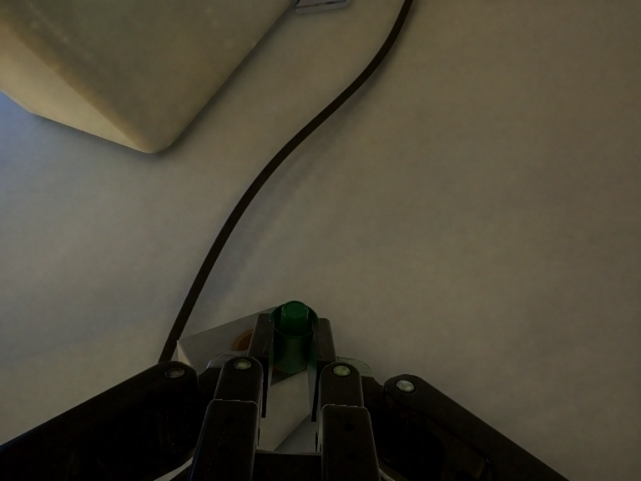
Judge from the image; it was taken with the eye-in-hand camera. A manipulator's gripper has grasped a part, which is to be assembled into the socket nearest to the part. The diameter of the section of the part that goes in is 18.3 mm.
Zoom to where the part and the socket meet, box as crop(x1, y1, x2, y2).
crop(240, 270, 400, 430)
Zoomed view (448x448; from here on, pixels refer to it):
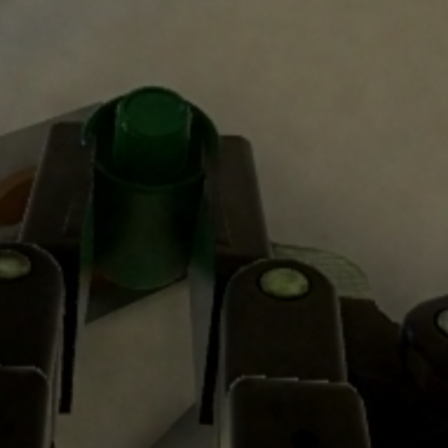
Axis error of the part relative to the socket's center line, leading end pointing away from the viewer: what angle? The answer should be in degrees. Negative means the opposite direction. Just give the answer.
4
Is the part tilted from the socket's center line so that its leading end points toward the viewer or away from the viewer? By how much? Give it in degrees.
away, 4 degrees
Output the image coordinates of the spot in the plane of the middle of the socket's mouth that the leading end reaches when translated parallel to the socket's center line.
(139,260)
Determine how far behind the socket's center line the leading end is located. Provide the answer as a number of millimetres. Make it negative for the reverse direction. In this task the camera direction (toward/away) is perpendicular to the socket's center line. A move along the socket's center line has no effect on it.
-6.4
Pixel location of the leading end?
(141,245)
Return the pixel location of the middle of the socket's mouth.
(68,224)
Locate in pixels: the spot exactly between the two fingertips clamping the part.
(146,188)
